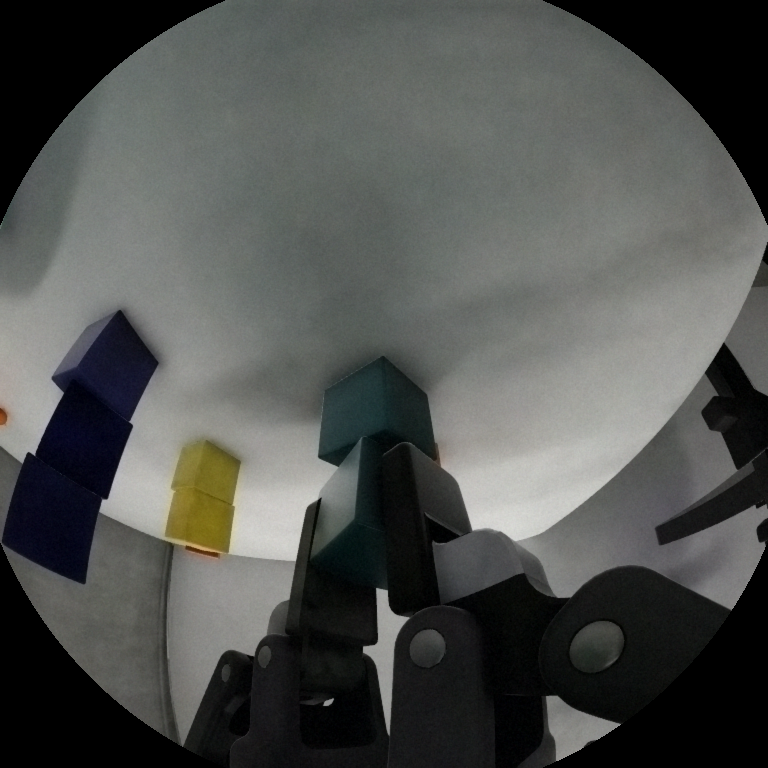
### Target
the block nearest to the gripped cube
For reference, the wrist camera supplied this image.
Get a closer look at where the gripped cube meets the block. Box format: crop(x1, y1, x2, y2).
crop(270, 400, 470, 600)
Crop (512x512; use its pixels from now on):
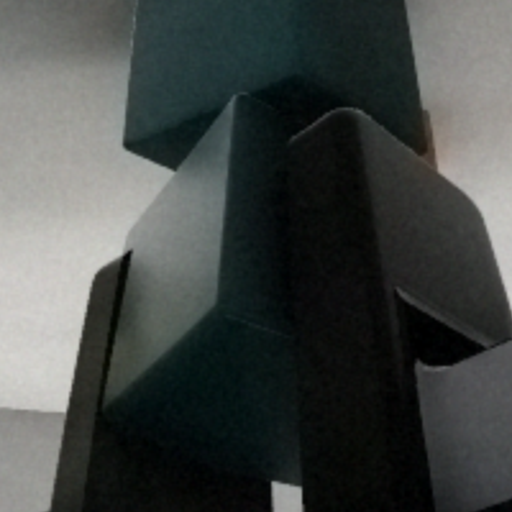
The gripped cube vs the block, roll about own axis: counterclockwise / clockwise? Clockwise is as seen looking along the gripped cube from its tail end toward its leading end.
counterclockwise
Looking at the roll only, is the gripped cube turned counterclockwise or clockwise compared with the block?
counterclockwise
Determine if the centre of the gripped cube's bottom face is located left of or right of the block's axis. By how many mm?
0 mm
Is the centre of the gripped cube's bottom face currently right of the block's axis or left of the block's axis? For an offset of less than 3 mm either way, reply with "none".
none
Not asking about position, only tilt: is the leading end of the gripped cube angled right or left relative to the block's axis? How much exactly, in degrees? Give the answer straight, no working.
right, 2°
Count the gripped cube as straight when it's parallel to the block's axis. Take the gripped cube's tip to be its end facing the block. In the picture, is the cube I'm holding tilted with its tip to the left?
No
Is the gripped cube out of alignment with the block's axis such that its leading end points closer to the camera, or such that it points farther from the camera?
farther
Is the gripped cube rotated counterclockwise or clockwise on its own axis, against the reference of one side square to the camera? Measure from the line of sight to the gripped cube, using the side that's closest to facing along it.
clockwise
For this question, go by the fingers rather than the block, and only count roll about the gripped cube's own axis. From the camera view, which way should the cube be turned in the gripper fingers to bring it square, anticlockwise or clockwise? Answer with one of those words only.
clockwise
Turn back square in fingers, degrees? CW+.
+15°
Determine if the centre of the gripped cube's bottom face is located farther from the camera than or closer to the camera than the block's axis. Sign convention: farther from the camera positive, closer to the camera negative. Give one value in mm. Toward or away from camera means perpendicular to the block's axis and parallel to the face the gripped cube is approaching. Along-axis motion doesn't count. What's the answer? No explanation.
0
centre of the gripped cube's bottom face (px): (280, 214)
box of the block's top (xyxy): [116, 72, 433, 211]
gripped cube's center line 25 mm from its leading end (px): (279, 418)
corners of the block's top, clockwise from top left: (116, 150), (300, 72), (433, 155), (263, 211)
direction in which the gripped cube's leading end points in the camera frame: [-0.01, -0.45, 0.89]
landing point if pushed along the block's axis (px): (278, 155)
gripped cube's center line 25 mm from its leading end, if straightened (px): (290, 444)
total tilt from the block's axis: 23°
